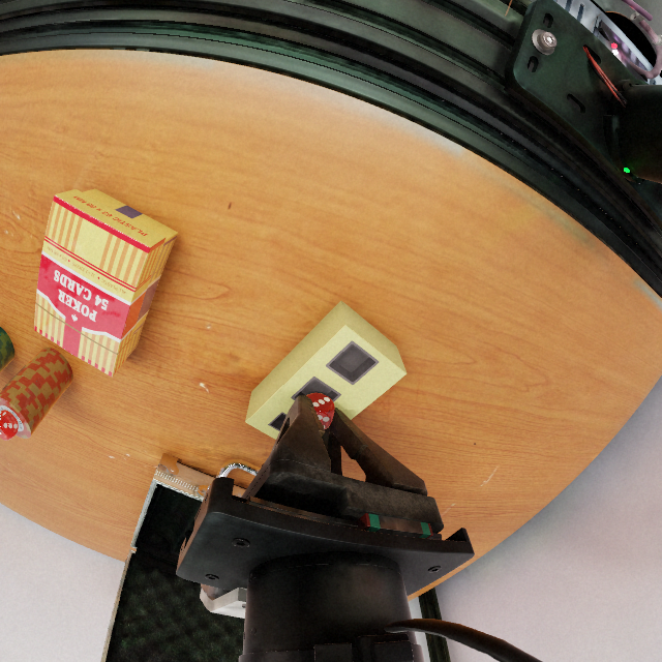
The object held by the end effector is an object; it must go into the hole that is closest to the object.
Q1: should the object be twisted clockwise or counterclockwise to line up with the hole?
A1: clockwise
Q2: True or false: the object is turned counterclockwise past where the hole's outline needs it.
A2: True
